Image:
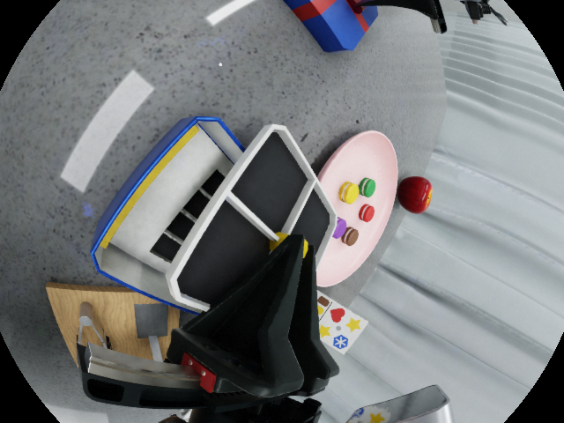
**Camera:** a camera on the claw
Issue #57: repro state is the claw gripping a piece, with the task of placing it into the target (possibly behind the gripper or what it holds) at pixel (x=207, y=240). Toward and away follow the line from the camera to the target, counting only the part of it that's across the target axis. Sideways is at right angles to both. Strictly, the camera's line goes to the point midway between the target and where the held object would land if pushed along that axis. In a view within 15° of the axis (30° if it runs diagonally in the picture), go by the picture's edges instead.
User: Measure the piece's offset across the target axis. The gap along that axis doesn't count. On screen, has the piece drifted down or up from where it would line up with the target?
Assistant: Up
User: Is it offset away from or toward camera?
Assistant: Away
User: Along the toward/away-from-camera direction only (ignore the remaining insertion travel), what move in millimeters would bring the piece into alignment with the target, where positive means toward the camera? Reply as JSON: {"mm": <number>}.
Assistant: {"mm": 22.7}
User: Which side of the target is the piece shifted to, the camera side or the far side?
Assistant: The far side, 22.7 mm.
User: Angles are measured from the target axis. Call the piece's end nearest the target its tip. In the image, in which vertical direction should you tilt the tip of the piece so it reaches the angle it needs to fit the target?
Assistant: Up
